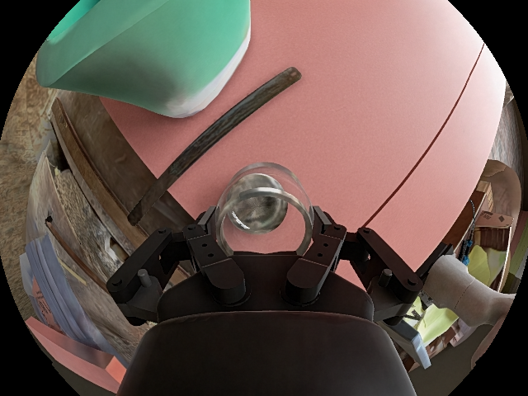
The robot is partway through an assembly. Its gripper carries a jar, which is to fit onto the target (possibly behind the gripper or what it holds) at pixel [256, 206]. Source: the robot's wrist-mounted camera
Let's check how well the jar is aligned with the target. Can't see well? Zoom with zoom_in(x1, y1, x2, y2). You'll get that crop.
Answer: zoom_in(210, 140, 340, 270)
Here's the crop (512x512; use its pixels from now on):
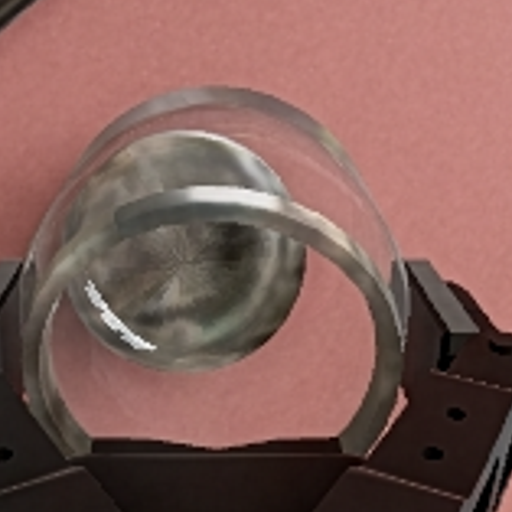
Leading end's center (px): x=215, y=236
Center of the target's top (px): x=182, y=262
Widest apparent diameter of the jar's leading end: 288 px
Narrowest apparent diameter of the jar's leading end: 265 px
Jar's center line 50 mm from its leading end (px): x=212, y=343
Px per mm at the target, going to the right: 3.6
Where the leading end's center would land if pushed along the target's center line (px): x=213, y=220
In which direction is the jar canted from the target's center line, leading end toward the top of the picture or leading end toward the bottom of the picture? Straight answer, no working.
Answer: Up
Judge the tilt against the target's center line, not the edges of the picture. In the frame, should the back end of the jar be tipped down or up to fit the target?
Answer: up
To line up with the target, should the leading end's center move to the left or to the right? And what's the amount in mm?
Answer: Left, 8.7 mm
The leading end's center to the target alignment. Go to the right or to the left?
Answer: Left
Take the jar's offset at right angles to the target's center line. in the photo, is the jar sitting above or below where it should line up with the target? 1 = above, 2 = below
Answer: 1
